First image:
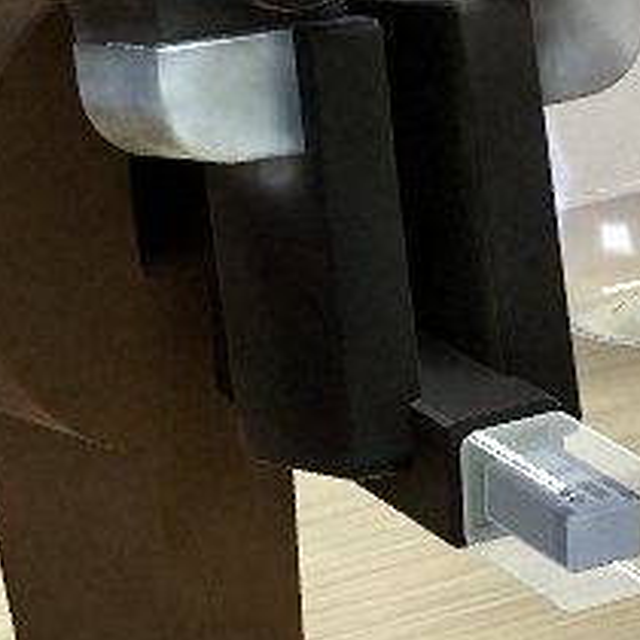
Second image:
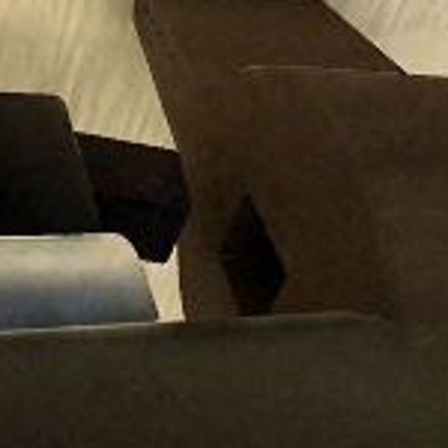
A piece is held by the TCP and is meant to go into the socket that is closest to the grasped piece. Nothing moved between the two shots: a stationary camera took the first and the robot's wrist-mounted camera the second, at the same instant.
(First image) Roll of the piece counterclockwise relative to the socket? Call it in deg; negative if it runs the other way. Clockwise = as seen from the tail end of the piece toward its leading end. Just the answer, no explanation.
1
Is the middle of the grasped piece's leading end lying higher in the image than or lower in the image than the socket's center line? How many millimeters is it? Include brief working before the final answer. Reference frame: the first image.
Leading end at (262, 321), socket at (192, 202)
Gap along the axis ≈ 5.2 mm
Pushed straight in, it lands at (233, 313)
Its miss has a component of 98.7 px down in the image
Scale that way ≈ 11.21 px/mm
Offset = 98.7 / 11.21 = 8.8 mm
Answer: lower, 8.8 mm
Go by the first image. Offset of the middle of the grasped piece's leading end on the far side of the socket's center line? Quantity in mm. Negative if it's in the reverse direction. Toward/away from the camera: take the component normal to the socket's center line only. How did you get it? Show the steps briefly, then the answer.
The first image: leading end at (262, 321), socket at (192, 202)
The second image: leading end at (175, 207), socket at (248, 263)
Let g be the gap along the axis, d the offset away from the first image's camera, and s the offset downward in the first image
s ≈ 8.8 mm
In the first image it looks 8.3 mm out along the axis: 0.49 g + 0.87 d - 0.02 s = 8.3
In the second image it looks 8.6 mm out along the axis: 0.89 g + 0.44 d + 0.11 s = 8.6
Solving: g = 5.2 mm, d = 6.8 mm
Answer: 6.8
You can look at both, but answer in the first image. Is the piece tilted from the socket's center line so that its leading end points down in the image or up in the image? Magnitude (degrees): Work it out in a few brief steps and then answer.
Leading end at (262, 321)
50 mm back along its center line: (548, 498)
If it were straight, that would be at (567, 400)
The difference has a component of 100.0 px down in the image
At about 12.49 px/mm, that's 100.0 / 12.49 = 8.0 mm
Its tail end leans asin(8.0 / 50) = 9° that way, so its leading end points up in the image
Answer: up, 9 deg
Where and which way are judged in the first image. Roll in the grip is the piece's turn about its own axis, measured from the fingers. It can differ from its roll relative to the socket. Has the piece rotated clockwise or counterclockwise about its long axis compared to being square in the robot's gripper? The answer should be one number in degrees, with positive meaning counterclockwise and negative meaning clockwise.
2
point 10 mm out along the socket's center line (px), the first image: (247, 214)
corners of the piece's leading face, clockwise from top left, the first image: (202, 275), (312, 249), (320, 365), (211, 392)
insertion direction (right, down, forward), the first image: [-0.45, -0.14, 0.88]
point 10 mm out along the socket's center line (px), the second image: (166, 263)
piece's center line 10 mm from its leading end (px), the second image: (101, 194)
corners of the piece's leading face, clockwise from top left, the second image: (182, 148), (195, 209), (168, 268), (159, 205)
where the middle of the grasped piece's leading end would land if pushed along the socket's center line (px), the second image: (212, 207)
